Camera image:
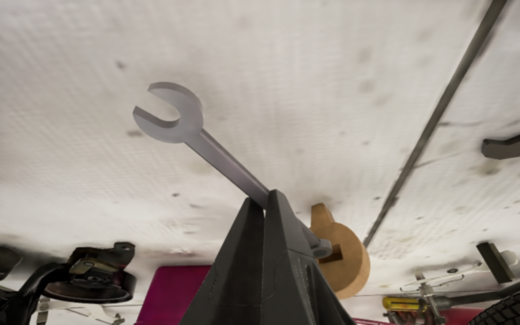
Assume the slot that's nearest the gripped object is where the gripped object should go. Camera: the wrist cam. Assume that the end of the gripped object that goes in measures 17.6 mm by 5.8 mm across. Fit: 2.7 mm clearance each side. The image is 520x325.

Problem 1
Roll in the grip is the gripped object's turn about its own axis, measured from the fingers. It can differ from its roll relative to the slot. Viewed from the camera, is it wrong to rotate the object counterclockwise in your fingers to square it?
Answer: Yes
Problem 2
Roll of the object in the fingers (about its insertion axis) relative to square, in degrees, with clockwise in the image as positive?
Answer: -9°
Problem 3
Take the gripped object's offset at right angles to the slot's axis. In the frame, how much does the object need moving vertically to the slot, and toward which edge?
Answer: 2.2 mm, toward the top edge
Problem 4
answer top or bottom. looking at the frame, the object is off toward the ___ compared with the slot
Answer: bottom
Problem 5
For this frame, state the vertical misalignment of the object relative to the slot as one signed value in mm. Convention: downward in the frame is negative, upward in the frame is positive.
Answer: -2.2 mm
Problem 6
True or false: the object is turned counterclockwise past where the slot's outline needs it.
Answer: True
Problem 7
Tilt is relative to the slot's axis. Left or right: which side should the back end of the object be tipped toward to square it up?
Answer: Right
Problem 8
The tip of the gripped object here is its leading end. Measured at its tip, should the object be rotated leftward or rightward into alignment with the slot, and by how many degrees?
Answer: Leftward, 2°
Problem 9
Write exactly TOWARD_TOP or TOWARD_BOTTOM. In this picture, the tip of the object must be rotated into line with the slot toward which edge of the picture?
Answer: TOWARD_TOP
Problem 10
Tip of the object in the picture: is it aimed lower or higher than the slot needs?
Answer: lower
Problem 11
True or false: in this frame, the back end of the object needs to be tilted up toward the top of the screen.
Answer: False
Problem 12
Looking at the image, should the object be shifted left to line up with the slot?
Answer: Yes
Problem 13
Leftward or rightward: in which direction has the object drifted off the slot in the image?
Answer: Rightward
